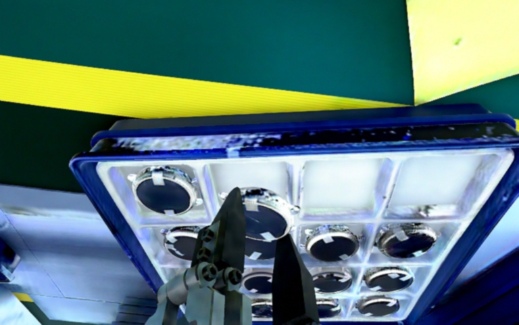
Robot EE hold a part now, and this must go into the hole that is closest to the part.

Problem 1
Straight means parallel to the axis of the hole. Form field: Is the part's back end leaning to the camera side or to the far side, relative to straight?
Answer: The back end leans 4° to the far side.
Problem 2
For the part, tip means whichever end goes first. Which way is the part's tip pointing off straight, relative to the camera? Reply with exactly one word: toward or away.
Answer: toward
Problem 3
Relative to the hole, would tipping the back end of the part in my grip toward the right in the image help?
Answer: Yes
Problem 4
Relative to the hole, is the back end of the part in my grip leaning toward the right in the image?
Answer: No
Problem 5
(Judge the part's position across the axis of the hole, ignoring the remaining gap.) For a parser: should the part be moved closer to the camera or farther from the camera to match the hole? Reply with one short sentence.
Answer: It should be moved farther from the camera.
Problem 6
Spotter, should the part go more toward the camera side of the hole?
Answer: No
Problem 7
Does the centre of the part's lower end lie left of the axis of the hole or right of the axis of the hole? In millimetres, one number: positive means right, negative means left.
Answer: 7
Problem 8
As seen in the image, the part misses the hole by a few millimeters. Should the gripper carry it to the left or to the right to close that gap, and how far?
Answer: To the left, 7 mm
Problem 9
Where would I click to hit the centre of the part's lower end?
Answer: (259,206)
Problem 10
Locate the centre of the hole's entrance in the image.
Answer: (249,193)
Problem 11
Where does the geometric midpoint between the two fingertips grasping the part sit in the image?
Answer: (258,210)
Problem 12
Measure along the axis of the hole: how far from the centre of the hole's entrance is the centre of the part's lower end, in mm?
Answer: 17 mm
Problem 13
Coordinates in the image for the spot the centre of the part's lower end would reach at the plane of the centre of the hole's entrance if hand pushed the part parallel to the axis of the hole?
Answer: (260,187)
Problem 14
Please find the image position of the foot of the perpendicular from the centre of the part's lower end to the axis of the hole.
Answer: (247,213)
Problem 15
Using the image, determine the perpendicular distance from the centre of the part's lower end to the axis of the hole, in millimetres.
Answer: 11 mm
